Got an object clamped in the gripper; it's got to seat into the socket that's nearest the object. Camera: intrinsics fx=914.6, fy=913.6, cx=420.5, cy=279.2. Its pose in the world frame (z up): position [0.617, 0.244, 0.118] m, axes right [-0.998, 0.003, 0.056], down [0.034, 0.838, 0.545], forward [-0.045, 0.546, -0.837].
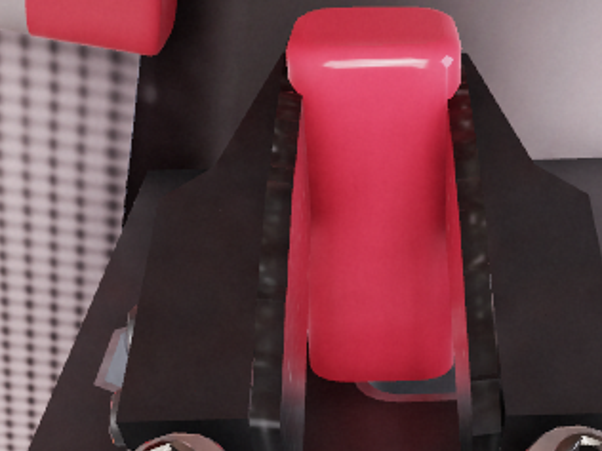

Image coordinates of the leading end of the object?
(382, 338)
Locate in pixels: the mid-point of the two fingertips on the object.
(376, 62)
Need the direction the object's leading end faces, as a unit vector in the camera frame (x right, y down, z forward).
[0.00, 0.86, 0.51]
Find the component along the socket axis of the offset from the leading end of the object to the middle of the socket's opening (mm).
2.7 mm
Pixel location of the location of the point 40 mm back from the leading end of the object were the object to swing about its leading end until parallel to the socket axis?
(373, 77)
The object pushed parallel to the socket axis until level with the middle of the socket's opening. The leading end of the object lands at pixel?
(382, 353)
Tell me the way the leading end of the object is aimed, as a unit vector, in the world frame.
[0.01, 1.00, 0.04]
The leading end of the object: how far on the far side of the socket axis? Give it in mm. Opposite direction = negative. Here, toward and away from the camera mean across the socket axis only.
-2.1
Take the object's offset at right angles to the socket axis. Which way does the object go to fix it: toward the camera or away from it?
Away from the camera, 2.1 mm.
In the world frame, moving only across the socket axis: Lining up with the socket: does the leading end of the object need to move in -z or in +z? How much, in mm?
-z, 1.8 mm
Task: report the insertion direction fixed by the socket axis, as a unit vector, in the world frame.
[0.00, 1.00, 0.00]
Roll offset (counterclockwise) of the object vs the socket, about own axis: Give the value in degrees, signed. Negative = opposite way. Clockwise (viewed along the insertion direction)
-2
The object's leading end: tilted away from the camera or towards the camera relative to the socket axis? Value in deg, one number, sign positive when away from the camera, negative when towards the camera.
-2
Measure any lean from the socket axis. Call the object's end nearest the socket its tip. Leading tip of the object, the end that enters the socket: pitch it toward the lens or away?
Away
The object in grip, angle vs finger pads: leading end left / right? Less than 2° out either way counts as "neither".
neither
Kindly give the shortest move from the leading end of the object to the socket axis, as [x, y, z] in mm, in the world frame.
[-8.5, 0.0, -1.8]
